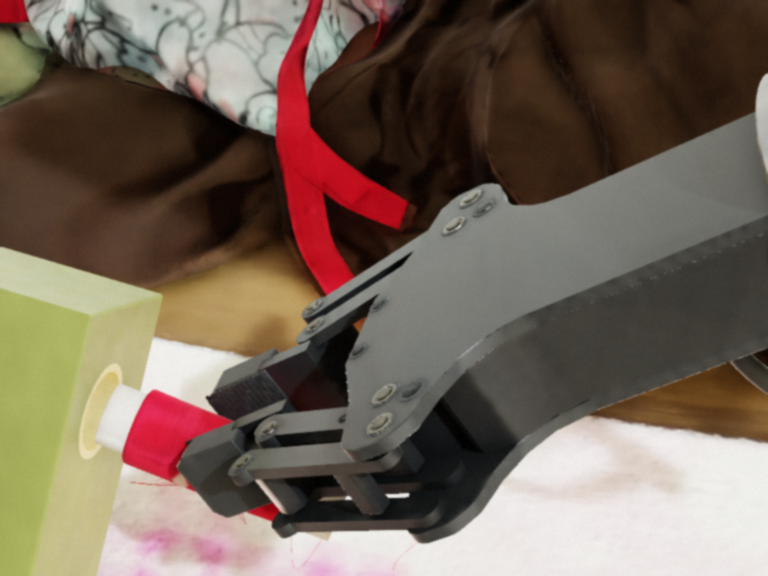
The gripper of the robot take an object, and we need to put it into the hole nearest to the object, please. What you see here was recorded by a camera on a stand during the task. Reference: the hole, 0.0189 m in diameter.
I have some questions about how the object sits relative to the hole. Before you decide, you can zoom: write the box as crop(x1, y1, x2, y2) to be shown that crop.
crop(50, 206, 420, 576)
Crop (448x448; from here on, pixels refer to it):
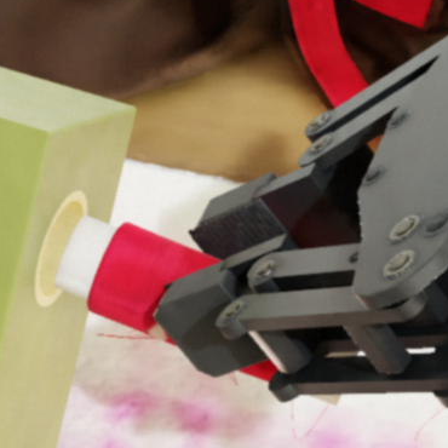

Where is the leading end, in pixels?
[69, 250]

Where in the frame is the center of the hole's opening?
[61, 248]

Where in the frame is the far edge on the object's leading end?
[75, 251]

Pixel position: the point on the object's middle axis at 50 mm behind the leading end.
[317, 351]

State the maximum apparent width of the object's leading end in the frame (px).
78 px

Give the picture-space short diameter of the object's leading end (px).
11 px

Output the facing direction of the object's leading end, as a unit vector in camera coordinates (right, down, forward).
[-0.93, -0.37, 0.01]

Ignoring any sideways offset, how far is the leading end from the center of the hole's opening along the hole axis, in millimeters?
2.2 mm

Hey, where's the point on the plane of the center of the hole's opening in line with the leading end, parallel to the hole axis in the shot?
[58, 247]

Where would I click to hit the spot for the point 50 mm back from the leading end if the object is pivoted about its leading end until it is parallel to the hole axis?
[320, 328]

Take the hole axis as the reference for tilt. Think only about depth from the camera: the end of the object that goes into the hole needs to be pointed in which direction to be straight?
Away from the camera

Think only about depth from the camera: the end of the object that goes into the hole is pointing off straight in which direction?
Toward the camera

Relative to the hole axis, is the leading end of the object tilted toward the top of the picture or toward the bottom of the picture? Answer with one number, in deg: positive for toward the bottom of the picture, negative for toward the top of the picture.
-5

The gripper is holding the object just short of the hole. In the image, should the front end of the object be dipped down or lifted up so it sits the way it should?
down

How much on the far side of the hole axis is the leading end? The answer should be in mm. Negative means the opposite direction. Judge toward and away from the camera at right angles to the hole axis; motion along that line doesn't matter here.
-1.9

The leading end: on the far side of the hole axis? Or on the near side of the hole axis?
Near side

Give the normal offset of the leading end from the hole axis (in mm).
1.9 mm
